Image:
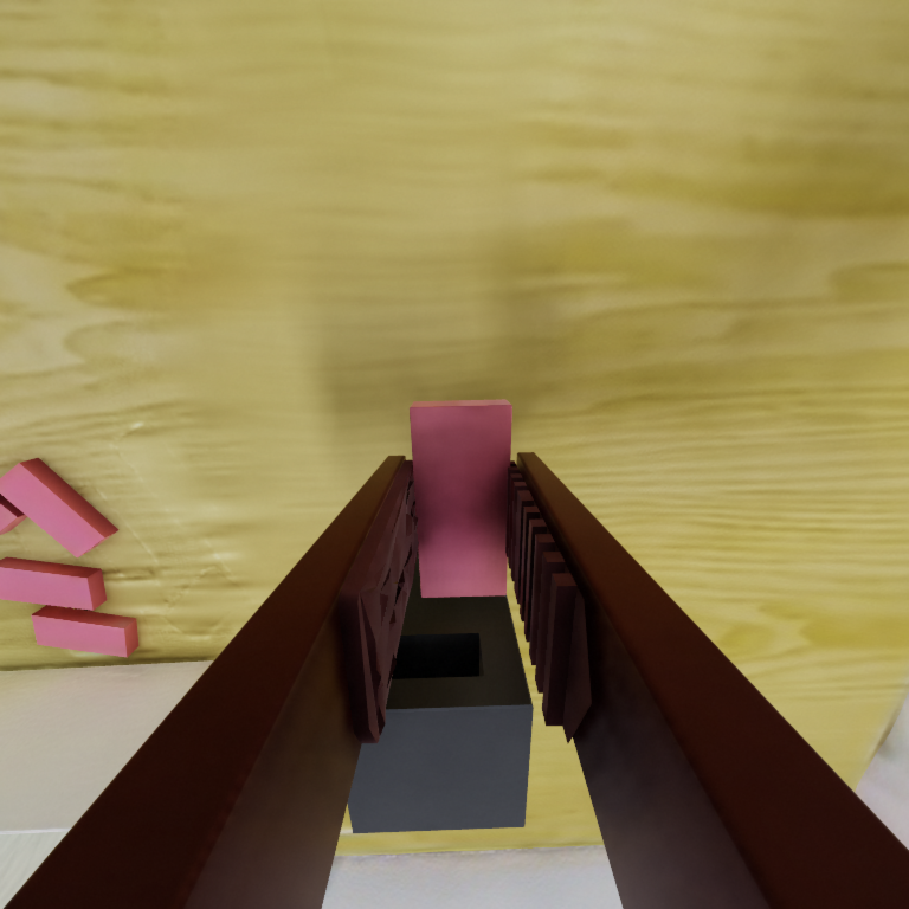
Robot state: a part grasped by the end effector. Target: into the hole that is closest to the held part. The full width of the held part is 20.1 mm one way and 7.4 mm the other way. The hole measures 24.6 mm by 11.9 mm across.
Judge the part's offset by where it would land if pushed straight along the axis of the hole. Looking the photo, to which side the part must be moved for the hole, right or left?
Left
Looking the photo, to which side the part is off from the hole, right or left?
Right
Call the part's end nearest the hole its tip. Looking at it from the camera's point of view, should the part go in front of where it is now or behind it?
front
